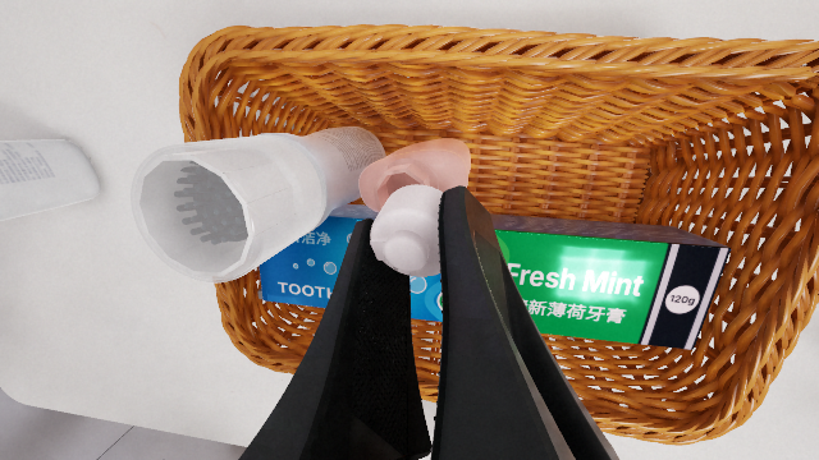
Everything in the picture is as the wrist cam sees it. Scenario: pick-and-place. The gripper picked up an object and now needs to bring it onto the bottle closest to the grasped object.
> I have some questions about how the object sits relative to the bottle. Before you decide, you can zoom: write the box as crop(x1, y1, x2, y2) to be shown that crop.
crop(340, 130, 520, 310)
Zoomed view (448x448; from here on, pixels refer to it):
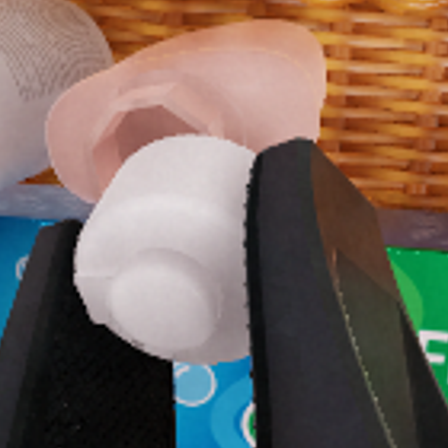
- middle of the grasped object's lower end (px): [206, 218]
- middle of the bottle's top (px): [150, 163]
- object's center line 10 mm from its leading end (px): [186, 266]
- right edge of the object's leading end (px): [306, 230]
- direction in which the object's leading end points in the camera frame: [0.27, -0.60, 0.75]
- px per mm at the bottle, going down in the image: 6.8
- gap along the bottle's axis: 1.33 cm
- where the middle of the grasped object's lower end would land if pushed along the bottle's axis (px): [218, 191]

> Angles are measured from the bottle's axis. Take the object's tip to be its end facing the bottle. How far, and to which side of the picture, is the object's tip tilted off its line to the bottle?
7° to the right

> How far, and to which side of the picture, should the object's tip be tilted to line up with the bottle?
7° to the left

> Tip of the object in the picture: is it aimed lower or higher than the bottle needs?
higher

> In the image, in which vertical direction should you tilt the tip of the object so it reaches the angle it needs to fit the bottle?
Down

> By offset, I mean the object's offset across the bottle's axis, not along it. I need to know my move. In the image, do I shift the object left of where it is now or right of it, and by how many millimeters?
Left of it, 10.0 mm

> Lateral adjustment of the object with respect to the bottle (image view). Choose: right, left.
Left

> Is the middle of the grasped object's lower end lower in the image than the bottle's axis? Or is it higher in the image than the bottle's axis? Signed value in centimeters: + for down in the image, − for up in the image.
0.37
